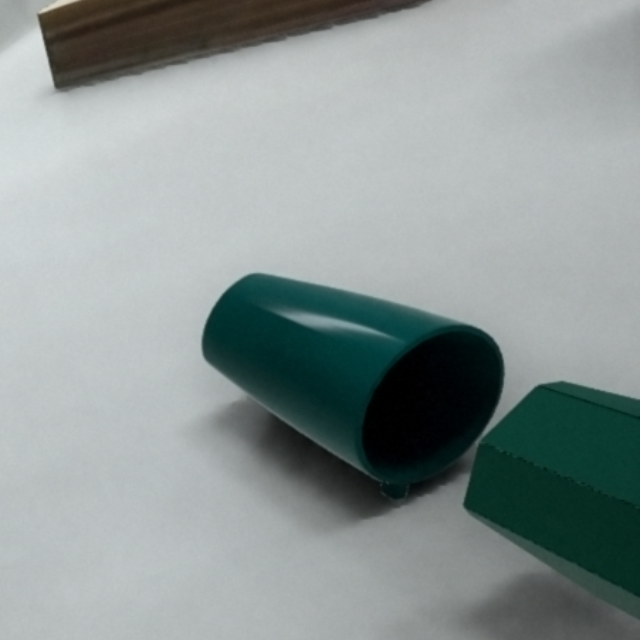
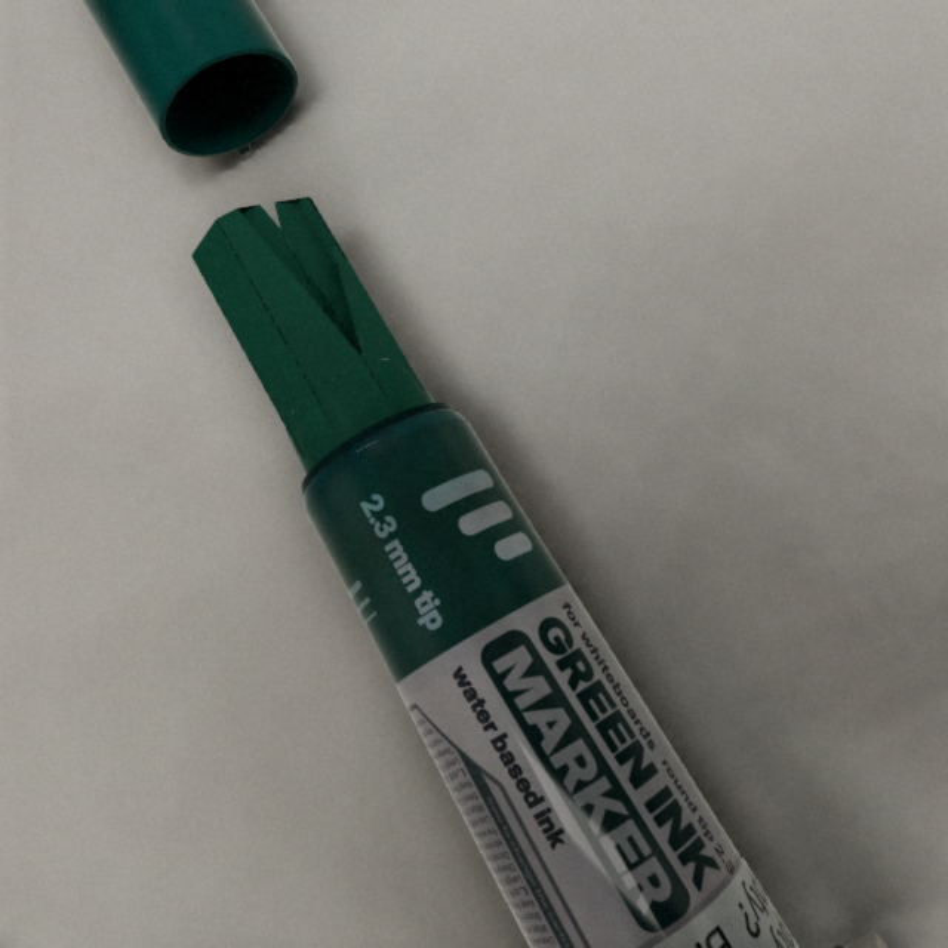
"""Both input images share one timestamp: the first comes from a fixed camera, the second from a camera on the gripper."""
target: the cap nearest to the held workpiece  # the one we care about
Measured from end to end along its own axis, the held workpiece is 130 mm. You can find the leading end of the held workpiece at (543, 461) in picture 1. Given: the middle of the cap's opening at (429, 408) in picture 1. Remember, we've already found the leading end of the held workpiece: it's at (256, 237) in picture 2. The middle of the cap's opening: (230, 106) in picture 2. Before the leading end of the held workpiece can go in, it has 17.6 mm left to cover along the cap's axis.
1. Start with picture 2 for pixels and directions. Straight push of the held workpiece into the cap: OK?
Not yet. Tilt the held workpiece's back end 3° further from the camera, pivoting on its leading end. Move the held workpiece 5 mm to the right and 3 mm further from the camera. Then guide it straight in.
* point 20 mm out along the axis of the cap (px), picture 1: (610, 491)
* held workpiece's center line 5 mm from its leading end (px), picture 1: (599, 484)
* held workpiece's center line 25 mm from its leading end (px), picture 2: (362, 422)
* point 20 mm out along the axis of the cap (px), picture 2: (312, 242)
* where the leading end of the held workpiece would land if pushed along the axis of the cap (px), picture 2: (183, 114)
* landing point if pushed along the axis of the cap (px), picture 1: (392, 392)
